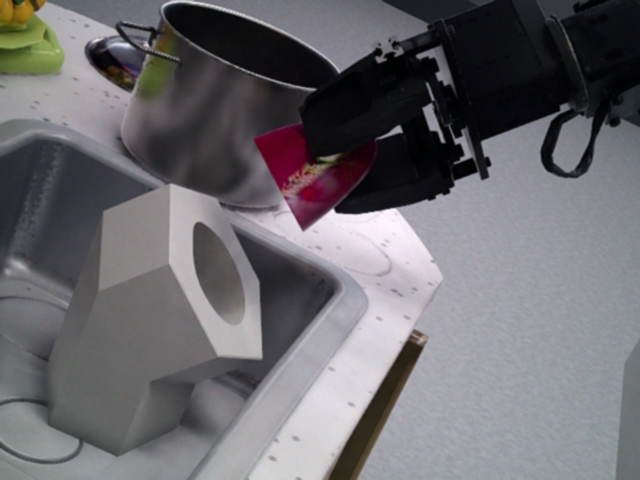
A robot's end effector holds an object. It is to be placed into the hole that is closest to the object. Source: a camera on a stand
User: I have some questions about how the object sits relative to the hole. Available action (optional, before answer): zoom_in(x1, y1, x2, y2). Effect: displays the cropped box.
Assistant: zoom_in(80, 0, 450, 370)
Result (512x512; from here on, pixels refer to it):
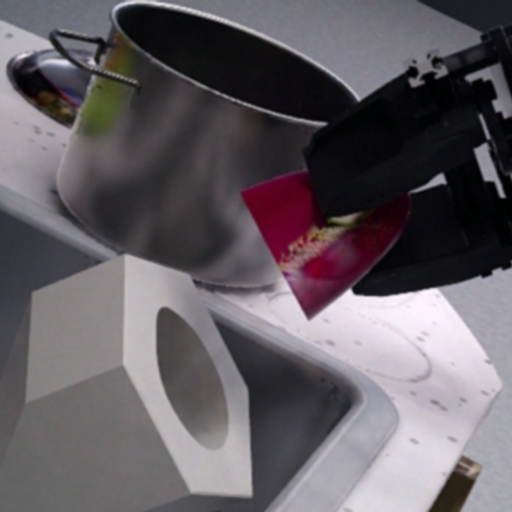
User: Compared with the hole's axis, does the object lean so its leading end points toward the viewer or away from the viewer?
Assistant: Toward
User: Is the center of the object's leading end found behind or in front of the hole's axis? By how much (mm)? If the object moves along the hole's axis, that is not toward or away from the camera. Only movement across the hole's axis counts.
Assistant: Behind, 9.2 mm
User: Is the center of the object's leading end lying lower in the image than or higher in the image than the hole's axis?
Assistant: Higher
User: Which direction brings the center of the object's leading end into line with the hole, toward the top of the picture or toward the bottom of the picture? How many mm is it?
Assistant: Down, 24.4 mm
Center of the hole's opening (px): [191, 377]
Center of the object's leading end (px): [274, 256]
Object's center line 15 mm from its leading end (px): [319, 232]
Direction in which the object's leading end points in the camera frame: [-0.88, 0.47, 0.00]
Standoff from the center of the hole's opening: 34.8 mm
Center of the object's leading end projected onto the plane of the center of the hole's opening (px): [172, 297]
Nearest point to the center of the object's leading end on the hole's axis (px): [295, 337]
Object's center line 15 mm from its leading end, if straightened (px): [319, 238]
